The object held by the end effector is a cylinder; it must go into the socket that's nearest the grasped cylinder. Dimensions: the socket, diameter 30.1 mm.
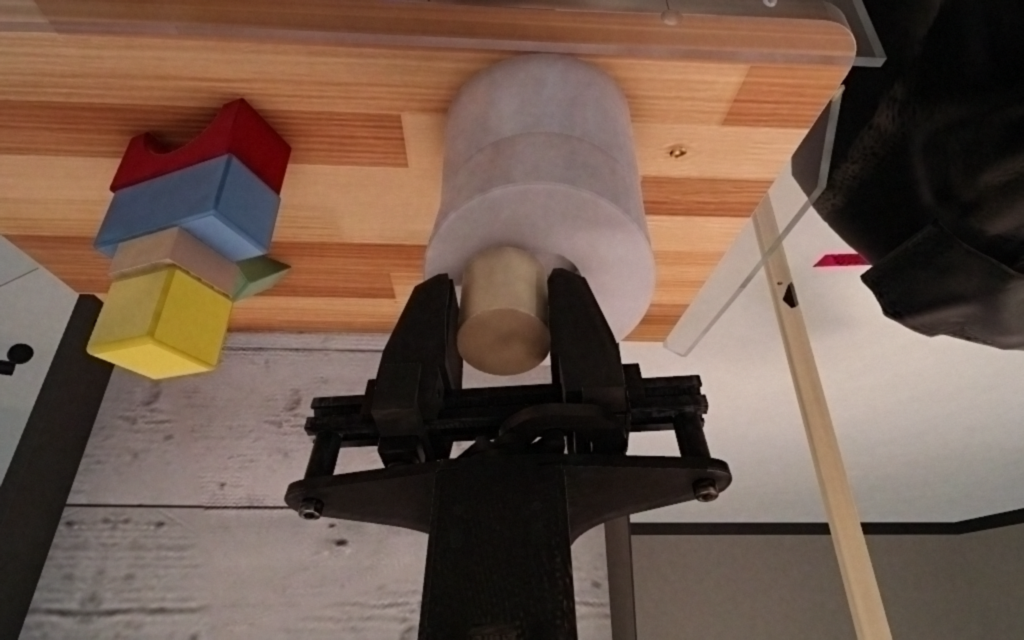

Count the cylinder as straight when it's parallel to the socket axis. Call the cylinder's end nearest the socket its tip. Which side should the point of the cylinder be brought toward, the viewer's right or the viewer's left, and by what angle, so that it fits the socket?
The viewer's right, 4°
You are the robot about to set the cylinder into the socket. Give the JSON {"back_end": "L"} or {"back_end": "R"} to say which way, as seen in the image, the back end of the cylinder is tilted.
{"back_end": "R"}
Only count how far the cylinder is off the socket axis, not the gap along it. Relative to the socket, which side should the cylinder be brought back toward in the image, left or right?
Right
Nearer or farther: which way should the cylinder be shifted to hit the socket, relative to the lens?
Farther
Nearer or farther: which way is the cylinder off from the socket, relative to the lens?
Nearer
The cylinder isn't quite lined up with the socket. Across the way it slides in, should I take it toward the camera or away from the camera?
away
